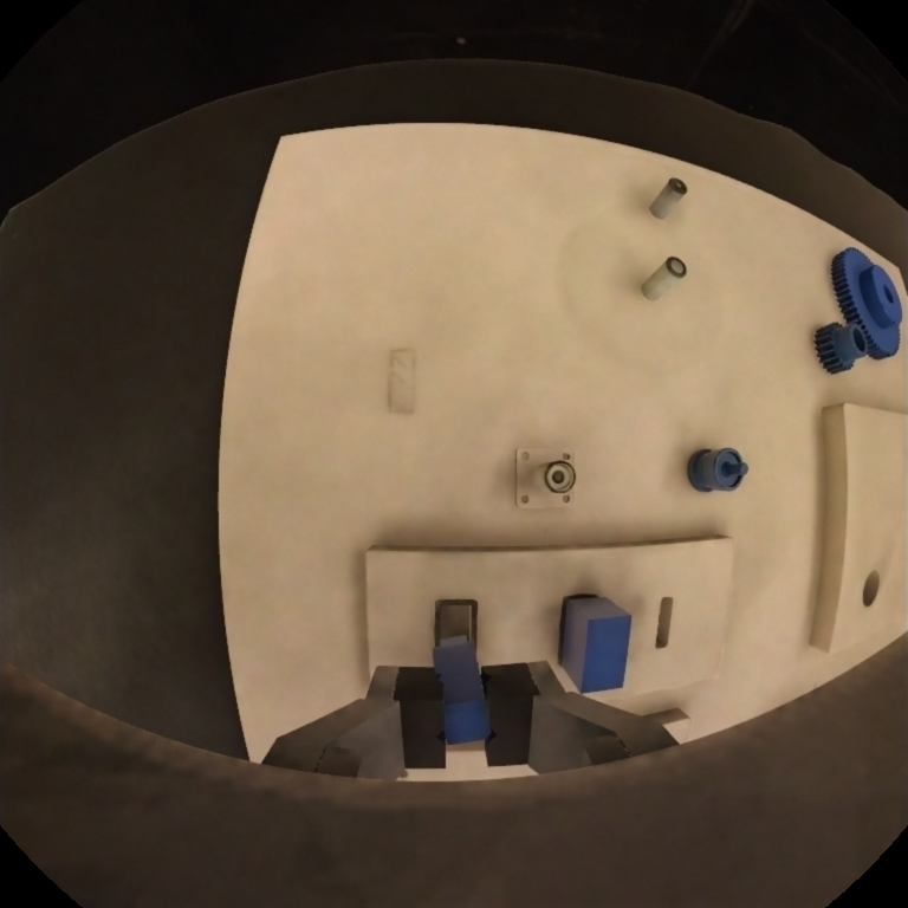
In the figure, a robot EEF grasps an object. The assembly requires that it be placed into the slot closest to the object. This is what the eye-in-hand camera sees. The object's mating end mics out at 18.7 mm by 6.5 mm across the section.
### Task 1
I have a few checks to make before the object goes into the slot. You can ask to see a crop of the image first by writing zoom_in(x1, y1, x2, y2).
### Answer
zoom_in(360, 580, 560, 780)
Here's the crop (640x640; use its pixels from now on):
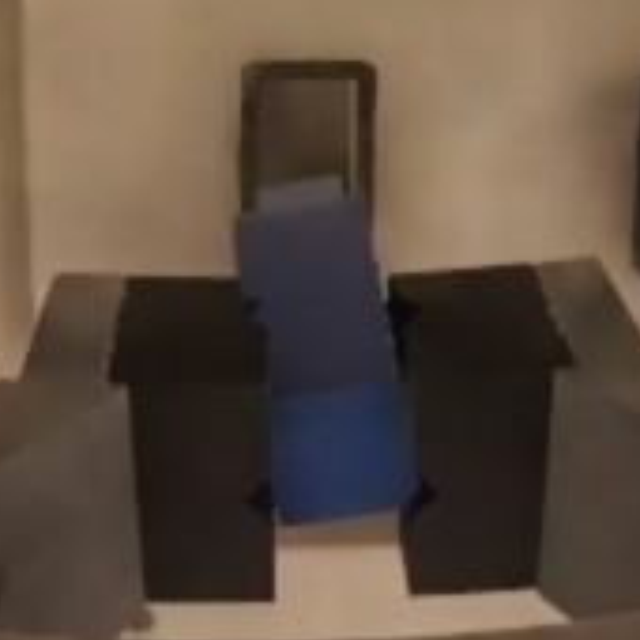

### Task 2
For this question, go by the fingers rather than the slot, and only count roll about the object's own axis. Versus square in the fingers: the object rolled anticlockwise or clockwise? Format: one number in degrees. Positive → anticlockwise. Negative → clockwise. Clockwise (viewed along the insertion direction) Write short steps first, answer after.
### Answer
Across its leading end, its midline runs from [279, 291] to [360, 276]
Square in the fingers, that would run from [278, 285] to [360, 282]
So it's rolled about 10° anticlockwise
Answer: 10

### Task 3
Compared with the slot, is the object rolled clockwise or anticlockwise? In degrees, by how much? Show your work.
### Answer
Across its leading end, its midline runs from [279, 291] to [360, 276]
Matched to the slot, that would run from [278, 284] to [360, 283]
So it's rolled about 11° anticlockwise
Answer: anticlockwise, 11°

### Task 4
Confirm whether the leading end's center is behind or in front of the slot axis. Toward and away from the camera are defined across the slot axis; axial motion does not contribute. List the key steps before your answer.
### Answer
Leading end at [319, 284], slot at [307, 187]
Gap along the axis ≈ 11.7 mm
Pushed straight in, it lands at [314, 226]
Its miss has a component of 39.2 px away from the viewer
Scale that way ≈ 10.19 px/mm
Offset = 39.2 / 10.19 = 3.8 mm
Answer: behind

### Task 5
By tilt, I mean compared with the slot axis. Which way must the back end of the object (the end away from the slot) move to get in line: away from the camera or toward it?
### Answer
Away from the camera

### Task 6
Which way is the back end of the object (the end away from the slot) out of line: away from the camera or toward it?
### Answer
Toward it

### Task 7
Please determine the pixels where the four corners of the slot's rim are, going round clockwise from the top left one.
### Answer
[257, 78], [359, 78], [354, 289], [257, 290]

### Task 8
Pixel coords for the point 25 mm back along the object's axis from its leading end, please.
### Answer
[337, 444]

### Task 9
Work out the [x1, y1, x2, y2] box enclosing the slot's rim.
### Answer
[257, 78, 359, 290]

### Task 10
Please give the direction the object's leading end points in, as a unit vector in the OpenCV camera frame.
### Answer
[-0.03, 0.10, 0.99]

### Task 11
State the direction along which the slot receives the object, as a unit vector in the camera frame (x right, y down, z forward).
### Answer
[-0.03, 0.07, 1.00]
